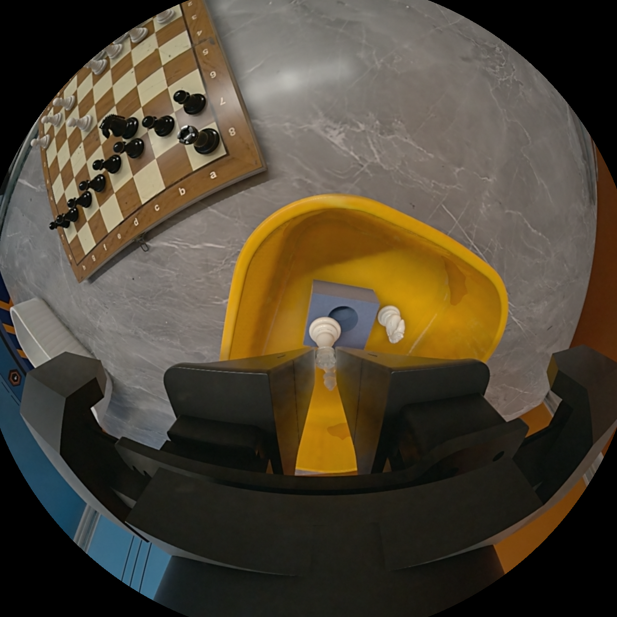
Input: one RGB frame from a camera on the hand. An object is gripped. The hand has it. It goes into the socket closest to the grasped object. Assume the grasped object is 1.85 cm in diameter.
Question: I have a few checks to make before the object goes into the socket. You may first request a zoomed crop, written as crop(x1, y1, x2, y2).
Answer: crop(260, 270, 370, 380)
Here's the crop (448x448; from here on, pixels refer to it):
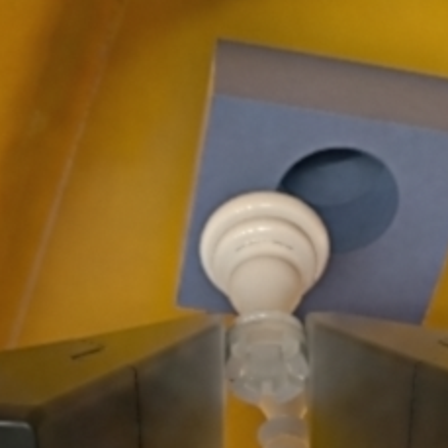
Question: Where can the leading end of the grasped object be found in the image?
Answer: [264, 242]
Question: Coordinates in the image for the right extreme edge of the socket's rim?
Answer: [399, 196]
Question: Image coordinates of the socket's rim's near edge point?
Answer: [332, 147]
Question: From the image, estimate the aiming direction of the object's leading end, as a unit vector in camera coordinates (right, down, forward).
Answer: [0.05, -0.49, 0.87]
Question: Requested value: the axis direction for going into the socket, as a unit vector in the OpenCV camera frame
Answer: [0.04, -0.49, 0.87]
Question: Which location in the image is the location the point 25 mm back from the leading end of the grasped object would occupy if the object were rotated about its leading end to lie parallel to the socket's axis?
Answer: [267, 356]
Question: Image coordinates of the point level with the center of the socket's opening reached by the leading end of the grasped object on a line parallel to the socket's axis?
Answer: [262, 177]
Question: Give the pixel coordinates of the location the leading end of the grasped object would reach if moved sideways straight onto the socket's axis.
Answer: [347, 269]
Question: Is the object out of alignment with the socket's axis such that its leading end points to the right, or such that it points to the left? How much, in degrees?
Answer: 0°
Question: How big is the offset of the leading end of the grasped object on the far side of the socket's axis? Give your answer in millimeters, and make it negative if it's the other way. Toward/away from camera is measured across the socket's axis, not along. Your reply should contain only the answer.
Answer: -6
